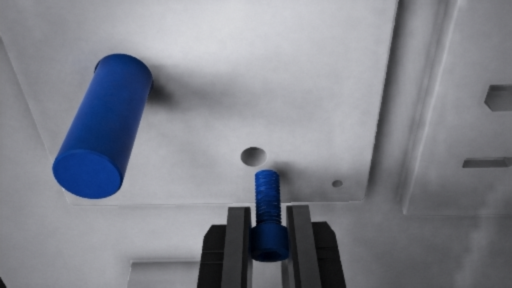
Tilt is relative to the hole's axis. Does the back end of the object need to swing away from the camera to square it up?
No
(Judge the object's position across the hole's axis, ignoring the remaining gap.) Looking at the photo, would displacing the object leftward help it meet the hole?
Yes
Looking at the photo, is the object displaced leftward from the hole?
No
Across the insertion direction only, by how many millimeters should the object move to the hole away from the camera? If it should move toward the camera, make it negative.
-4 mm
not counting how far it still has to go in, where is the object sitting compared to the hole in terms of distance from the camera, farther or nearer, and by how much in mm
farther, 4 mm
